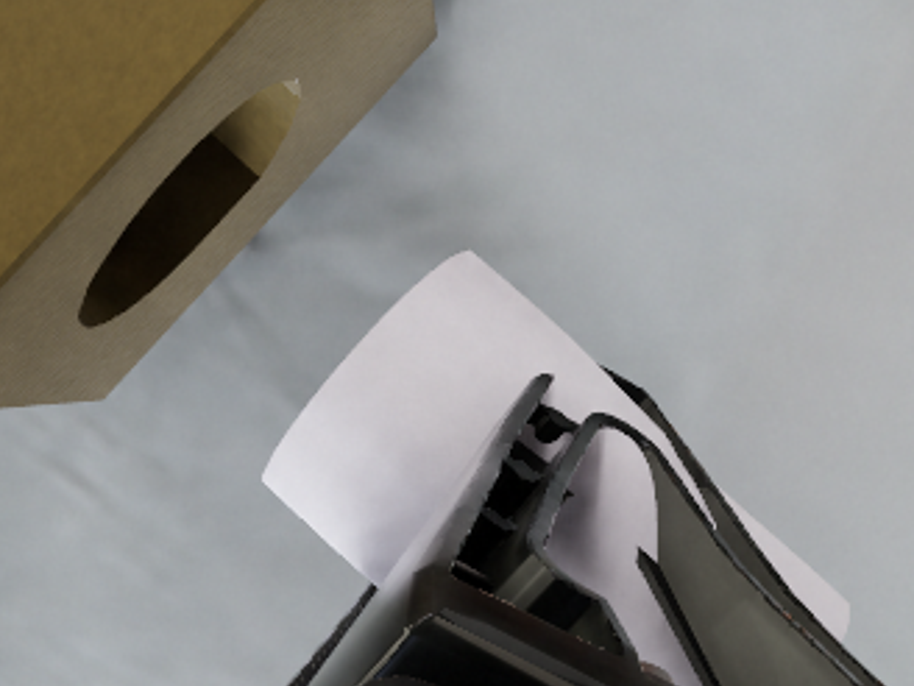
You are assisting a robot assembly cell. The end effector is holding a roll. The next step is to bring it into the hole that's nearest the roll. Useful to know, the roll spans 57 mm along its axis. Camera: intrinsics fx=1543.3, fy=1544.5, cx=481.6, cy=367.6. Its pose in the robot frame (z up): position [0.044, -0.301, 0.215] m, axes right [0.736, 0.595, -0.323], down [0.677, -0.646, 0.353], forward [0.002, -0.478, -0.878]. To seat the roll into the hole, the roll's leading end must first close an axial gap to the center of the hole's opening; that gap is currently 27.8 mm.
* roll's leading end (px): [368, 368]
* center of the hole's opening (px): [191, 206]
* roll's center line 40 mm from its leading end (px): [631, 609]
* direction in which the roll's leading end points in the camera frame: [-0.74, -0.67, 0.08]
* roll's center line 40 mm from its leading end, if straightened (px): [628, 606]
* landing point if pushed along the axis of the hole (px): [188, 202]

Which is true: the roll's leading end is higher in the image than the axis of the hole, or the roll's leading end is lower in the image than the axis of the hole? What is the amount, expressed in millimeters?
0 mm

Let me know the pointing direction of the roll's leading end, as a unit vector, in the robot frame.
[-1.00, -0.04, -0.07]

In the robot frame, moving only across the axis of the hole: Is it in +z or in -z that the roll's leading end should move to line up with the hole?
-z

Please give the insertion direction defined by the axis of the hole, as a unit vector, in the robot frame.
[-1.00, 0.00, 0.00]

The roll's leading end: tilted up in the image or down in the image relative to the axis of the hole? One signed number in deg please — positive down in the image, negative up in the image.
0.0

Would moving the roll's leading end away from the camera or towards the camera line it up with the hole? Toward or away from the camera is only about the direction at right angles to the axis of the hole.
away

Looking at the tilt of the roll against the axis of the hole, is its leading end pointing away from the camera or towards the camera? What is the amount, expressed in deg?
away, 4.9°

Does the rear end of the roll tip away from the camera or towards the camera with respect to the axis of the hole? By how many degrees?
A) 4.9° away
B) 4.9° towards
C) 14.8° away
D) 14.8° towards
B
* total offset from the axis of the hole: 3 mm
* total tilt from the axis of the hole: 4.9°
